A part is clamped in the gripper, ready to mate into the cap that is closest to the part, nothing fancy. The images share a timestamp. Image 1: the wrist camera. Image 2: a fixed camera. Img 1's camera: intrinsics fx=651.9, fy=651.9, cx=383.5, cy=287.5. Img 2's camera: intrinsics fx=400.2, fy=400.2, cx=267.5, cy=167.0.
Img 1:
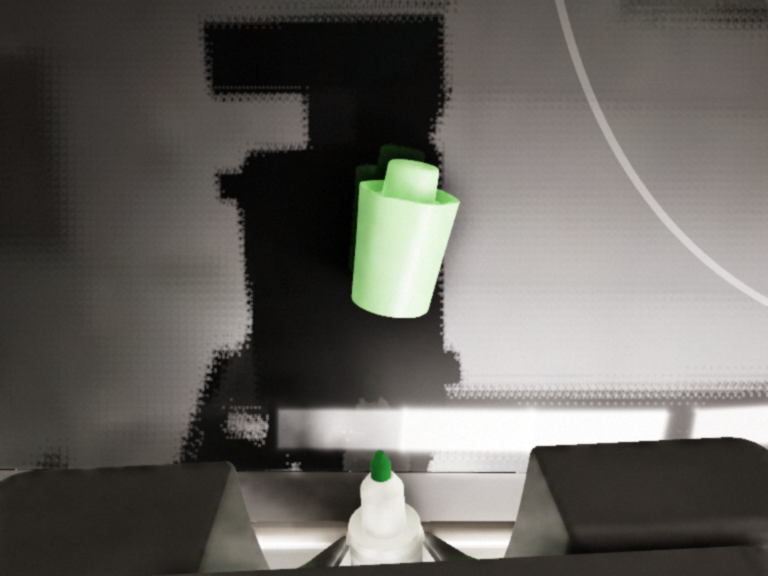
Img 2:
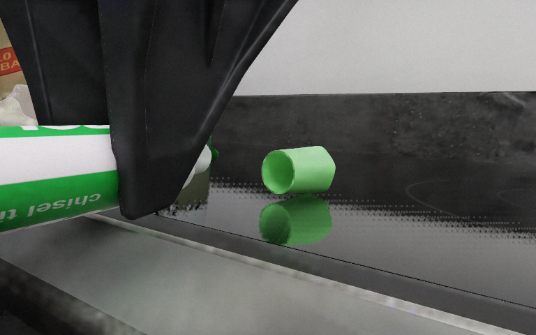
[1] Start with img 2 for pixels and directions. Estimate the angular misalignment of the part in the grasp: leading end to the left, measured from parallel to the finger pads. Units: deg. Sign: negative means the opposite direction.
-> 1

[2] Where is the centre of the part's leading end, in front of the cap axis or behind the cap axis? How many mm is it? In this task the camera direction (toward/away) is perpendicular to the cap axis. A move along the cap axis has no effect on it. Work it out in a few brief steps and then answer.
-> Img 2: leading end at (217, 153), cap at (277, 172)
Img 1: leading end at (379, 452), cap at (390, 302)
Let g be the gap along the axis, d the offset away from img 2's camera, and s the offset downward in img 2
s ≈ -6.6 mm
In img 2 it looks 17.0 mm out along the axis: 0.64 g + 0.77 d + 0.03 s = 17.0
In img 1 it looks 30.9 mm out along the axis: 0.94 g + 0.01 d - 0.35 s = 30.9
Solving: g = 30.4 mm, d = -3.0 mm
=> In front, 3.0 mm

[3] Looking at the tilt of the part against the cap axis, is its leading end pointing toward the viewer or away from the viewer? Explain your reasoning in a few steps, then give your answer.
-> If it were straight, the part would be seen about 48° from end-on
It's seen about 36° from end-on
Its rear end leans 48 - 36 = 12° toward the viewer, so its leading end points away from the viewer
=> Away

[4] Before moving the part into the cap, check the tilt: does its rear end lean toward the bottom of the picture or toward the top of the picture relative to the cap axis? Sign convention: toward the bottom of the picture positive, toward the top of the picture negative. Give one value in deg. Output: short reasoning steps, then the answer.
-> Leading end at (217, 153)
50 mm back along its center line: (52, 173)
If it were straight, that would be at (23, 156)
The difference has a component of 19.0 px toward the bottom of the picture
At about 5.35 px/mm, that's 19.0 / 5.35 = 3.6 mm
Its rear end leans asin(3.6 / 50) = 4° that way, so its leading end points toward the top of the picture
=> 4
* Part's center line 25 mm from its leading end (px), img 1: (385, 543)
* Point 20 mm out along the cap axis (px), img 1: (374, 389)
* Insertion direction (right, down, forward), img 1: [0.16, -0.93, -0.33]
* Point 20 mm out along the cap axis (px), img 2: (236, 175)
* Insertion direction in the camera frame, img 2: [0.66, -0.04, 0.75]
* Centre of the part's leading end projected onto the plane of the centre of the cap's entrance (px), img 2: (283, 152)
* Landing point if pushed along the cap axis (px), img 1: (404, 317)

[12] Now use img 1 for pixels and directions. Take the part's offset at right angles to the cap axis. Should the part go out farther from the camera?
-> Yes

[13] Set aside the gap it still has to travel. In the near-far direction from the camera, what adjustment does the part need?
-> Move it farther from the camera.
